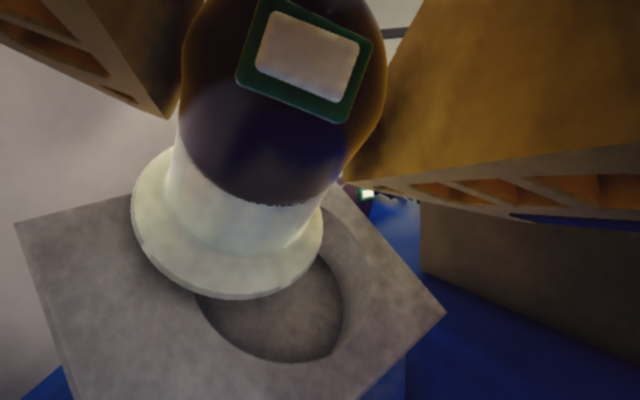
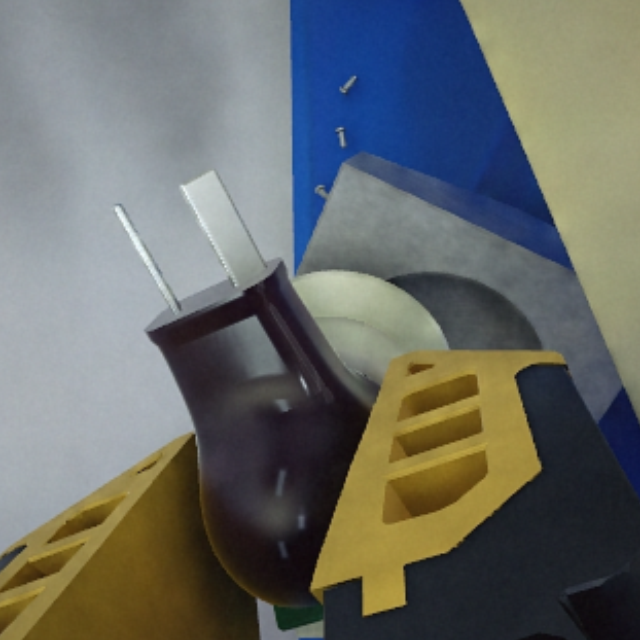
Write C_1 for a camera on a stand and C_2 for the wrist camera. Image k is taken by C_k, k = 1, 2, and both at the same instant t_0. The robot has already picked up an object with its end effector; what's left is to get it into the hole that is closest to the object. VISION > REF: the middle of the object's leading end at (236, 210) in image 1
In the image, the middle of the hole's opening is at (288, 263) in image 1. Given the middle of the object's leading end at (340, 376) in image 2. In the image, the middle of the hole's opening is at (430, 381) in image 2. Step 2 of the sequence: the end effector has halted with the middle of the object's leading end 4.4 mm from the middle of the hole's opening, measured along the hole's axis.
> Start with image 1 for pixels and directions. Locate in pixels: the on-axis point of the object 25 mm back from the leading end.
(261, 148)

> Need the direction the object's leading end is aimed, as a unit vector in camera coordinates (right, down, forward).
[-0.39, 0.55, 0.74]

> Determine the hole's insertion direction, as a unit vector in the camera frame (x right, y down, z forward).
[-0.34, 0.62, 0.70]

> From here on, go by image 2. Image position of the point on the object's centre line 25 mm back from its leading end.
(324, 437)

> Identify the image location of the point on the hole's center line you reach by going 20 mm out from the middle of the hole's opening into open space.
(422, 424)

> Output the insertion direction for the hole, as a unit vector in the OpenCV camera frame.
[0.20, -0.33, 0.92]

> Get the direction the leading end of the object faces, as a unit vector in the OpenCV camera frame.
[0.12, -0.38, 0.92]

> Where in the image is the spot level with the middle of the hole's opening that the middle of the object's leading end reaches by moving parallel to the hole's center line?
(344, 368)

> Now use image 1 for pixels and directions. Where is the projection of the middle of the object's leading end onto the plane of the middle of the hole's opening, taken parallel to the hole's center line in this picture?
(233, 220)

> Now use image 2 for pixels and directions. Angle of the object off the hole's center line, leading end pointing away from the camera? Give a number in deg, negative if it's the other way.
-1.0

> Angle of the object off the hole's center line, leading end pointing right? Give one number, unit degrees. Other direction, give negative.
-5.4

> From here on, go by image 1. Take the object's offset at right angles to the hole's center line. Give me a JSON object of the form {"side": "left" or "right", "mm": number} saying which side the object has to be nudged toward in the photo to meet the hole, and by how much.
{"side": "right", "mm": 18.1}

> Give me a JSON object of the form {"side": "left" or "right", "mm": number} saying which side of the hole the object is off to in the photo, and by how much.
{"side": "left", "mm": 18.1}
